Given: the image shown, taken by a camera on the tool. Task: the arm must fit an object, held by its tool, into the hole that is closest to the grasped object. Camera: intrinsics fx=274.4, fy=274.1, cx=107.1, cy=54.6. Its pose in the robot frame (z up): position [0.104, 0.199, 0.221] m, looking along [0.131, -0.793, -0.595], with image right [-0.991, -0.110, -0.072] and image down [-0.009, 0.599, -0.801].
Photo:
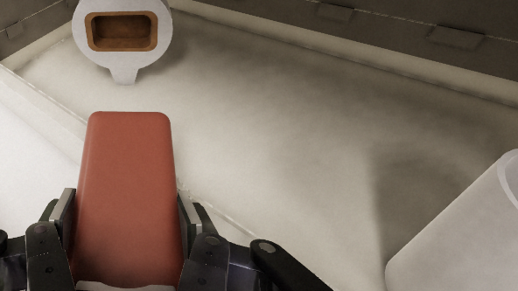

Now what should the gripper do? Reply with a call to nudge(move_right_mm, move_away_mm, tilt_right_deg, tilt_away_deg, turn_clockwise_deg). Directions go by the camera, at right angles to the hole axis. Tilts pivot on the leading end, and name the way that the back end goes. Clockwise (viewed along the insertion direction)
nudge(-13.2, -9.7, -2, -6, -1)

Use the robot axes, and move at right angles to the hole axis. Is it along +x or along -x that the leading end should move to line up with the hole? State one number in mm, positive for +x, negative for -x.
+12

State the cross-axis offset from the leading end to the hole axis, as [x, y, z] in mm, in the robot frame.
[12.1, 0.0, 11.1]

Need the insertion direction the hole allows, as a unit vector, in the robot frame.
[0.00, -1.00, 0.00]

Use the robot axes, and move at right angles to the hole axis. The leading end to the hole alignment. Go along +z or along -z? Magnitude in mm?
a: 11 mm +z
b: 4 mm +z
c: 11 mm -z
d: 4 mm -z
a

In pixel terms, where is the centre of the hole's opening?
(121, 32)

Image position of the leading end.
(128, 121)

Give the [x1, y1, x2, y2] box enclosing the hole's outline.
[89, 14, 151, 48]

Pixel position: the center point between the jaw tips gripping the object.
(125, 200)

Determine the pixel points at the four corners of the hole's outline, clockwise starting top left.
(89, 15), (151, 14), (151, 48), (94, 48)

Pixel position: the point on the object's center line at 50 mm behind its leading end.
(126, 196)

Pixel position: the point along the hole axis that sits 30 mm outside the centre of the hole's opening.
(118, 50)

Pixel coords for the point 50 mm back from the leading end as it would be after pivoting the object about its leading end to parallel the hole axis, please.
(124, 192)

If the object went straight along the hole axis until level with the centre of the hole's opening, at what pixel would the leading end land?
(133, 41)

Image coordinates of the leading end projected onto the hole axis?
(110, 110)
